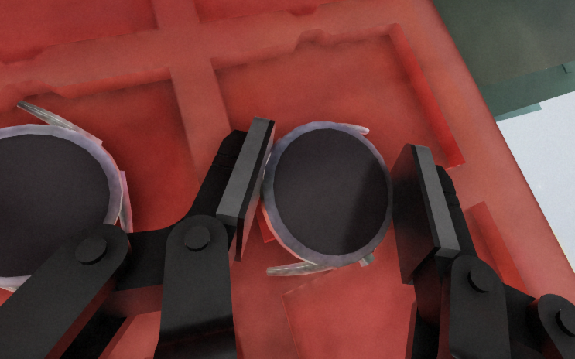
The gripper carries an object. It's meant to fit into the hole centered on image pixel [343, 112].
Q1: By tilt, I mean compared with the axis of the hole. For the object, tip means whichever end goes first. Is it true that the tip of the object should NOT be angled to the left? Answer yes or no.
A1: yes

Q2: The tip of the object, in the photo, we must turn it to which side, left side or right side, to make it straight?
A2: right

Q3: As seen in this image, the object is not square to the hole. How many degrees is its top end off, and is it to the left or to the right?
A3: 7 degrees, to the right

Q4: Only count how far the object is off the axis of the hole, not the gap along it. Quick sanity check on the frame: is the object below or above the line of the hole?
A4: Below

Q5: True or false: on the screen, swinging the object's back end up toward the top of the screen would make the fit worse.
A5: True

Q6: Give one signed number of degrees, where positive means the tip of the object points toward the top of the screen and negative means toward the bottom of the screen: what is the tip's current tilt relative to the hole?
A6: -3

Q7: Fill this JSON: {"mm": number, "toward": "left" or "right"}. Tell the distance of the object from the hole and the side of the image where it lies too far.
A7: {"mm": 11.7, "toward": "left"}

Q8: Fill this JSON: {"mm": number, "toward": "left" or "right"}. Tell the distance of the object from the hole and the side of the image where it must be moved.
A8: {"mm": 11.7, "toward": "right"}

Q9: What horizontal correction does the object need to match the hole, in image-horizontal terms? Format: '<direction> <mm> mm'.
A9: right 11.7 mm
